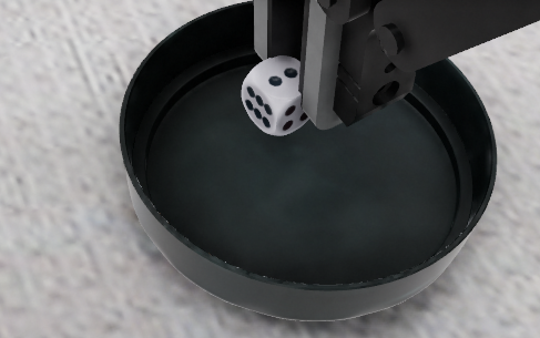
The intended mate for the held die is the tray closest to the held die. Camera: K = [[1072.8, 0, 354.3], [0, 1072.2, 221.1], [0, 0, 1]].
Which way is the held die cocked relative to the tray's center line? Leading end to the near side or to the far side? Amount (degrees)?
1 deg to the far side

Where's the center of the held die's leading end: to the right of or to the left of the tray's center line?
left

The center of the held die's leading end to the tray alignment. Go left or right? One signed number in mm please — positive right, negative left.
7.9

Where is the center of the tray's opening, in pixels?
(313, 128)

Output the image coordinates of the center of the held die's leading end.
(277, 113)

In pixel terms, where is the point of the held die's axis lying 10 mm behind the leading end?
(282, 81)

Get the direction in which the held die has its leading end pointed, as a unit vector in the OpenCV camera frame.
[-0.16, 0.57, 0.81]

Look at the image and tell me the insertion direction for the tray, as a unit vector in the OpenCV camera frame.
[-0.15, 0.58, 0.80]

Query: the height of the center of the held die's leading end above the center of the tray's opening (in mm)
3.6

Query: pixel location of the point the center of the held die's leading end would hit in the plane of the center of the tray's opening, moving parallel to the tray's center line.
(275, 124)

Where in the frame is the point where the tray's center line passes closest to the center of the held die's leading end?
(315, 117)
